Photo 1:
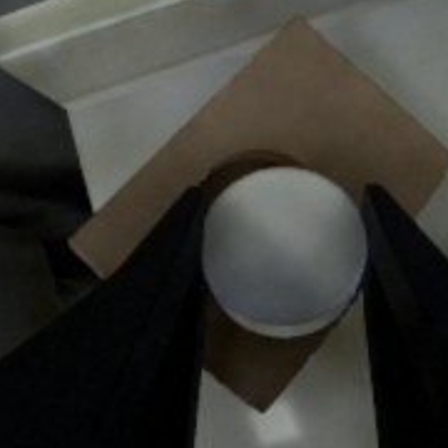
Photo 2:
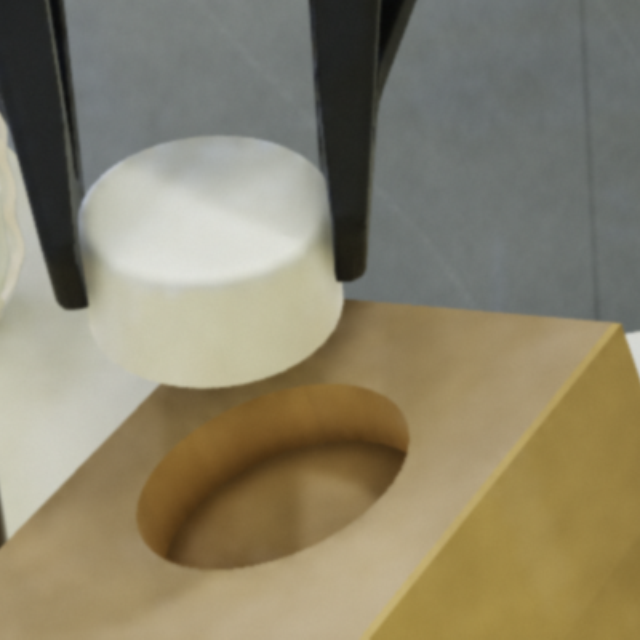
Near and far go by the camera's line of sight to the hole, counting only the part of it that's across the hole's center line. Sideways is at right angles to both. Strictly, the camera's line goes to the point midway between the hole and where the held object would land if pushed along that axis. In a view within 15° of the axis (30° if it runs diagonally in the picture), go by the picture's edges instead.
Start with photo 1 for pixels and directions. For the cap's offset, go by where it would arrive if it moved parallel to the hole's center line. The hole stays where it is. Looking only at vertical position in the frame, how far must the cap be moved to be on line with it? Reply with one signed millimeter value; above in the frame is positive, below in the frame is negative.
+10 mm
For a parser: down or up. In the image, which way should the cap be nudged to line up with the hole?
up
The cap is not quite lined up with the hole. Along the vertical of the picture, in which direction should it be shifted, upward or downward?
Upward
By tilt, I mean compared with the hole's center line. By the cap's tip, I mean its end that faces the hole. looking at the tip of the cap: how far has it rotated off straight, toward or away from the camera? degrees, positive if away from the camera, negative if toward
+10°
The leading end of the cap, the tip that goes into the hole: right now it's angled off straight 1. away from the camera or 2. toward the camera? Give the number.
1
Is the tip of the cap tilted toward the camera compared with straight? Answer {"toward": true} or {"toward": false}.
{"toward": false}
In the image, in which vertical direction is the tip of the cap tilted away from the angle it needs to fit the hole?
Down
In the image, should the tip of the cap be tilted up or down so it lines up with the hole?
up
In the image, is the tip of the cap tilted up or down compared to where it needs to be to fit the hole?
down
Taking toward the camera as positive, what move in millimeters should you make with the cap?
-5 mm
